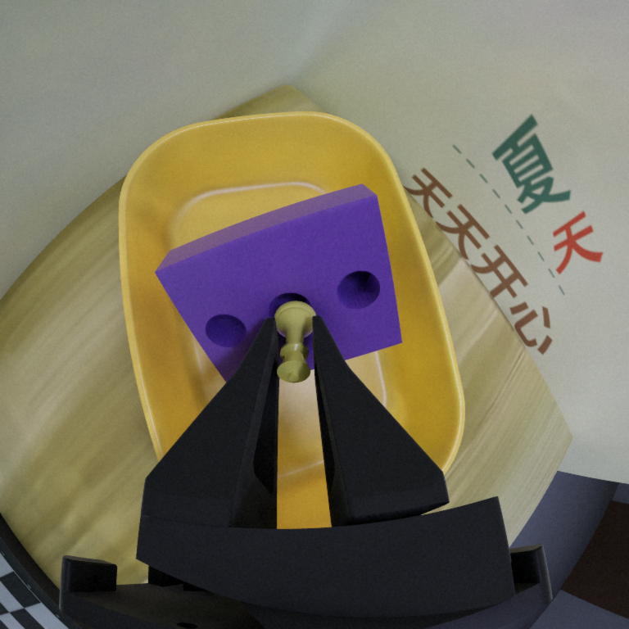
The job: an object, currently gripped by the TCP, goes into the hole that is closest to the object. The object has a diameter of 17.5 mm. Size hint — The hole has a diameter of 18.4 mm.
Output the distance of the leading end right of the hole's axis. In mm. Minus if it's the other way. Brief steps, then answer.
Leading end at (295, 317), hole at (290, 311)
Gap along the axis ≈ 1.9 mm
Pushed straight in, it lands at (295, 314)
Its miss has a component of 4.8 px right
Scale that way ≈ 2.38 px/mm
Offset = 4.8 / 2.38 = 2.0 mm
Answer: 2.0
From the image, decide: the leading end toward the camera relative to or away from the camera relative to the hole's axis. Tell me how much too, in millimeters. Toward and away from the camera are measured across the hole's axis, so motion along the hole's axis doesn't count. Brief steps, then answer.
Leading end at (295, 317), hole at (290, 311)
Gap along the axis ≈ 1.9 mm
Pushed straight in, it lands at (295, 314)
Its miss has a component of 3.7 px away from the camera
Scale that way ≈ 1.95 px/mm
Offset = 3.7 / 1.95 = 1.9 mm
Answer: Away, 1.9 mm
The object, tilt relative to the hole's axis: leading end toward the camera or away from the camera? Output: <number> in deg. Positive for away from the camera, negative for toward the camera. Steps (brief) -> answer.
If it were straight, the object would be seen about 36° from end-on
It's seen about 37° from end-on
Its tail end leans 37 - 36 = 1° away from the camera, so its leading end points toward the camera
Answer: -1
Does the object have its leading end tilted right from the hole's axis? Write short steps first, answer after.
Leading end at (295, 317)
30 mm back along its center line: (295, 369)
If it were straight, that would be at (300, 369)
The difference has a component of 5.3 px left
At about 2.93 px/mm, that's 5.3 / 2.93 = 1.8 mm
Its tail end leans asin(1.8 / 30) = 3° that way, so its leading end points right
Answer: Yes
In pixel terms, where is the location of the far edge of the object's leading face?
(296, 333)
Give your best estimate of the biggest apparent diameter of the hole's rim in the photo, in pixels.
44 px
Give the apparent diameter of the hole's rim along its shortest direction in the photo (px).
36 px
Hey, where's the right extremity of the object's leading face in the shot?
(316, 316)
